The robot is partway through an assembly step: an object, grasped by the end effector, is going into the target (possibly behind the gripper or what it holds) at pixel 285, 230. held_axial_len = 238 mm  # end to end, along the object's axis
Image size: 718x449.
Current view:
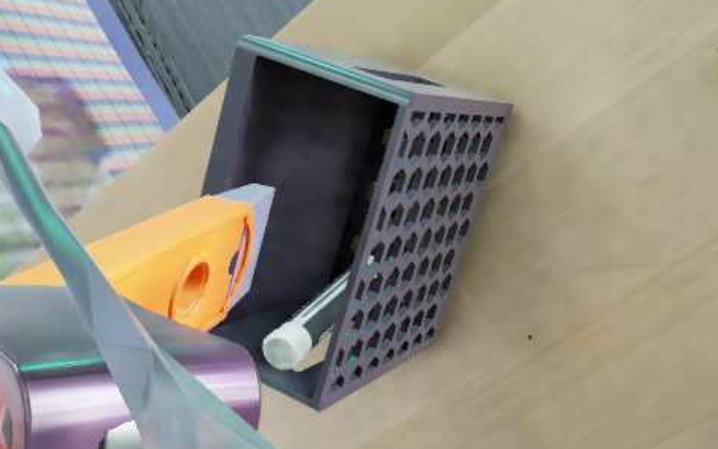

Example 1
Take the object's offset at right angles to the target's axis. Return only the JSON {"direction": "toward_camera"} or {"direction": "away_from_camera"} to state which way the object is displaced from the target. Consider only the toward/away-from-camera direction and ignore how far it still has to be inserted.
{"direction": "toward_camera"}
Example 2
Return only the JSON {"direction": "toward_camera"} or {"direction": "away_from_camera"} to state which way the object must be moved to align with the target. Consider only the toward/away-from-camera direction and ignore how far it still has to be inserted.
{"direction": "away_from_camera"}
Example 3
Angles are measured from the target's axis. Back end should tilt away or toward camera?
away
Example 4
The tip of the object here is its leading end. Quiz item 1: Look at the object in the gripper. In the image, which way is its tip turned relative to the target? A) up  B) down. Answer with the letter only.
A
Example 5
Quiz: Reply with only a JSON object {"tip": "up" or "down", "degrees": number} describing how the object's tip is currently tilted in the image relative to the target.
{"tip": "up", "degrees": 9}
